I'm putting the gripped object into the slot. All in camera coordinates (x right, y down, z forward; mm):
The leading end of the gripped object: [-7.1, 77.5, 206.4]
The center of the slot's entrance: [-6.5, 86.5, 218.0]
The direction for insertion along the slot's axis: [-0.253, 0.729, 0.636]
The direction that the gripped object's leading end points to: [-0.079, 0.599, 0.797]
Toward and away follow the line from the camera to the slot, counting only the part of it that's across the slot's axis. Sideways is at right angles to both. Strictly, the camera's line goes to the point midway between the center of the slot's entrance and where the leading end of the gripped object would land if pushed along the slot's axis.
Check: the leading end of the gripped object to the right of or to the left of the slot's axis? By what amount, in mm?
3 mm left
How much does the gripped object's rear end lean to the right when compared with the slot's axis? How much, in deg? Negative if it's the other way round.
-4.4
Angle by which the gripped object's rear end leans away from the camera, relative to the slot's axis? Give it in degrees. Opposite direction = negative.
-14.9
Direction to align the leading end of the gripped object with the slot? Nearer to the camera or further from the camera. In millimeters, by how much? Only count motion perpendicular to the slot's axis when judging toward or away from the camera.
4 mm further
